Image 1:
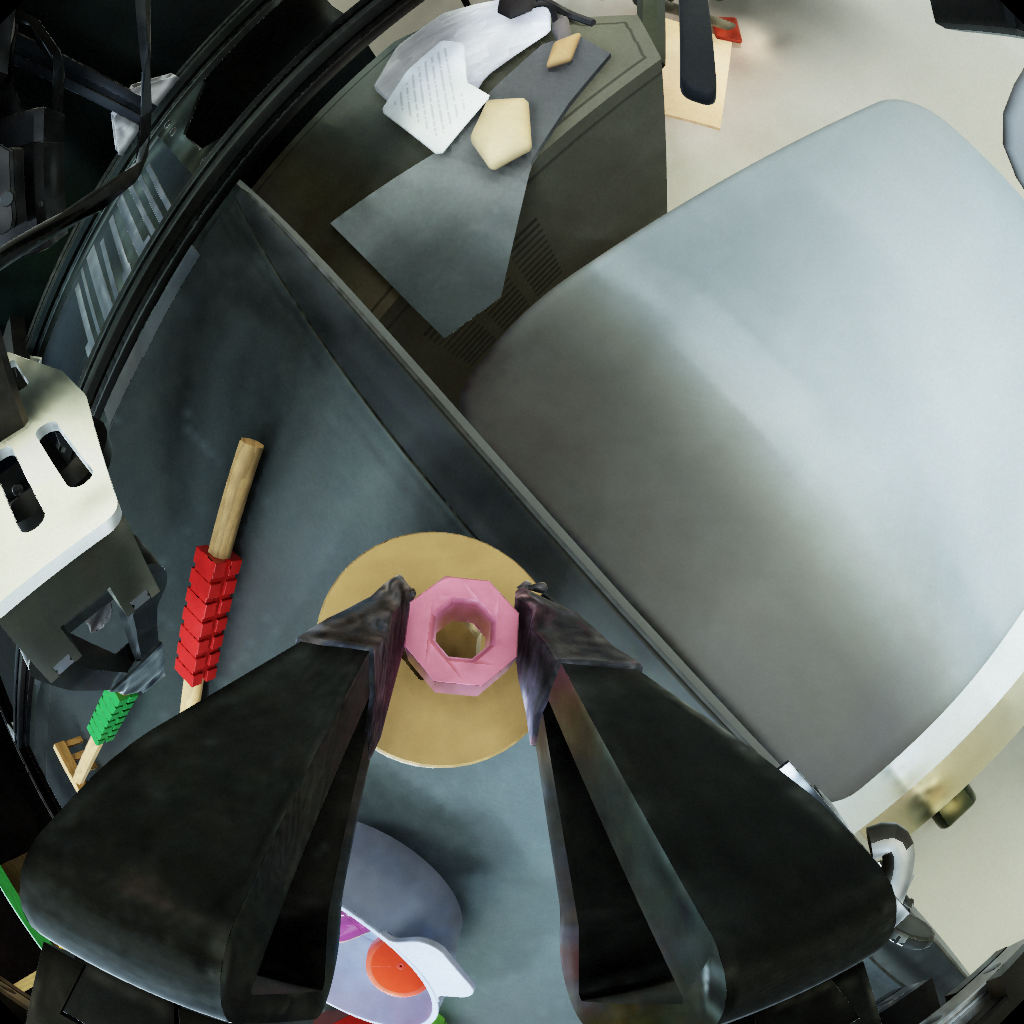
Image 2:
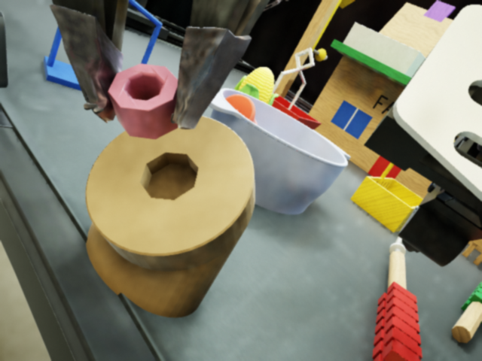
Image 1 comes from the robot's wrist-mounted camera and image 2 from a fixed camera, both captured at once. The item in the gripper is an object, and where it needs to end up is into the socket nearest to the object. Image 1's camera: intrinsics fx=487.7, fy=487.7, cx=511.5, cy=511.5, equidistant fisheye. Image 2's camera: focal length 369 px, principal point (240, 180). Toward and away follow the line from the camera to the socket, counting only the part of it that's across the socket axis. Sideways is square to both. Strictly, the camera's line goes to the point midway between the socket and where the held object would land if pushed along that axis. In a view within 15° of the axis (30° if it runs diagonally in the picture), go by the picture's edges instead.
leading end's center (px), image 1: (459, 646)
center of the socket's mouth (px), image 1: (440, 641)
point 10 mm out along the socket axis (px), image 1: (444, 631)
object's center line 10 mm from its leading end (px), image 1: (462, 633)
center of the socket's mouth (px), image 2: (169, 175)
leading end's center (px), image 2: (151, 115)
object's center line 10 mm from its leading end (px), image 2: (145, 93)
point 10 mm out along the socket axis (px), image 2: (163, 159)
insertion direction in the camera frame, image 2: [0.06, 0.54, 0.84]
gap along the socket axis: 24.5 mm
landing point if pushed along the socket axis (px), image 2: (168, 159)
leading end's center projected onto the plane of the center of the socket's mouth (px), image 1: (446, 670)
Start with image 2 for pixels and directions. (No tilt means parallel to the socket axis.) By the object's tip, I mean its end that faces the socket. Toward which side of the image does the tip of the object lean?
Left
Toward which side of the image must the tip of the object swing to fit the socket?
Right
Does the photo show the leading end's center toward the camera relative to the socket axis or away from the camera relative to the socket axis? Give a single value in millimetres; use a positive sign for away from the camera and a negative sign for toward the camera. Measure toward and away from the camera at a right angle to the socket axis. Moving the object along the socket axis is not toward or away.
7.4
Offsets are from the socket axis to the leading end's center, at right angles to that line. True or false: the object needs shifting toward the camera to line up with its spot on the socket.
True
